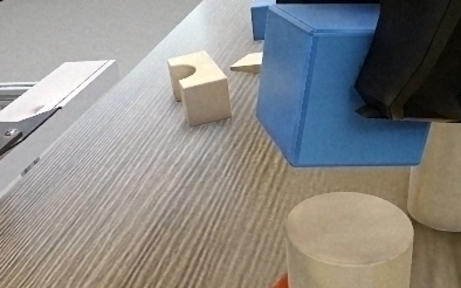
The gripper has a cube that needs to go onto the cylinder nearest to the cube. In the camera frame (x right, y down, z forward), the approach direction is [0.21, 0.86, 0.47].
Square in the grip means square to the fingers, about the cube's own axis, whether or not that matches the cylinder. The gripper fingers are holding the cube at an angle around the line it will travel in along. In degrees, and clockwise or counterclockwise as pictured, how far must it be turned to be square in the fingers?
9 degrees, counterclockwise
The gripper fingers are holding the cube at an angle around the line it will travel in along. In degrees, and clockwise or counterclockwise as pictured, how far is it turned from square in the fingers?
9 degrees, clockwise
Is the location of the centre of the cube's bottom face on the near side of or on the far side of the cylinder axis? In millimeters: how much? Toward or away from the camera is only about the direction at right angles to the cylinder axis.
far side, 4 mm
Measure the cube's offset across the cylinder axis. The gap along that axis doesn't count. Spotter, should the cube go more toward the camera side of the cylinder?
Yes
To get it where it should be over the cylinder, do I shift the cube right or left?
right
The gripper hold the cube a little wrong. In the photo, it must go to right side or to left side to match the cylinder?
Right side
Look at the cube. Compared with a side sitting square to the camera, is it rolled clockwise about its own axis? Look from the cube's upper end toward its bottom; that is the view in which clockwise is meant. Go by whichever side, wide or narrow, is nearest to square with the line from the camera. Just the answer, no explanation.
no
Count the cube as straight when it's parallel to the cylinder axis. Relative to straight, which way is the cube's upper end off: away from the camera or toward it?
Its upper end is off away from the camera.
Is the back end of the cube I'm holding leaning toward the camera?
No.
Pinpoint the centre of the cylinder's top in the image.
(346, 224)
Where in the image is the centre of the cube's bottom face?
(328, 139)
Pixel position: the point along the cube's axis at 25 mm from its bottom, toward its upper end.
(348, 32)
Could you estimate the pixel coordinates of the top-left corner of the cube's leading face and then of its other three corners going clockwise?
(253, 117), (359, 116), (422, 167), (290, 169)
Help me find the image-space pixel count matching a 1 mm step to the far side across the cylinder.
2.5
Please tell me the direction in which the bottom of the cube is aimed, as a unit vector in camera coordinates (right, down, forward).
[0.00, 0.90, 0.43]
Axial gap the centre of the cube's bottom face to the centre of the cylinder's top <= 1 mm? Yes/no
no
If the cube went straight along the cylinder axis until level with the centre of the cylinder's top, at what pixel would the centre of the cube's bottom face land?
(330, 212)
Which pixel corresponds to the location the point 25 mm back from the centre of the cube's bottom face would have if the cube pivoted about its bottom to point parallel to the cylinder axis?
(326, 37)
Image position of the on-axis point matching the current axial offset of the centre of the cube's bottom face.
(345, 149)
